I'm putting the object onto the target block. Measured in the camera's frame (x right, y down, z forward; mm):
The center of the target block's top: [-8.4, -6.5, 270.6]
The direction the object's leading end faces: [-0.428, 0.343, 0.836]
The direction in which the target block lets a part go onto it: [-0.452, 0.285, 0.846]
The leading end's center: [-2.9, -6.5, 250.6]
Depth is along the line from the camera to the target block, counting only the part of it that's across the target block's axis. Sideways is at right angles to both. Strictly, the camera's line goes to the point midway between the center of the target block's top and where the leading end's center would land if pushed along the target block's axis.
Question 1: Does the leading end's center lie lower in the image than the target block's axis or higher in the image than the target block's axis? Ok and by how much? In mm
Lower, 2.5 mm
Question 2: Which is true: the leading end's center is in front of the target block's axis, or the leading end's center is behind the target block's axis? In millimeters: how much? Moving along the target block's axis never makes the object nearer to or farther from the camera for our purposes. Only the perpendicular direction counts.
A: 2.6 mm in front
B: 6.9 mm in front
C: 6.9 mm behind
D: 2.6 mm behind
B
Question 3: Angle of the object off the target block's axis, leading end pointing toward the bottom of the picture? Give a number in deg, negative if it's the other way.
4
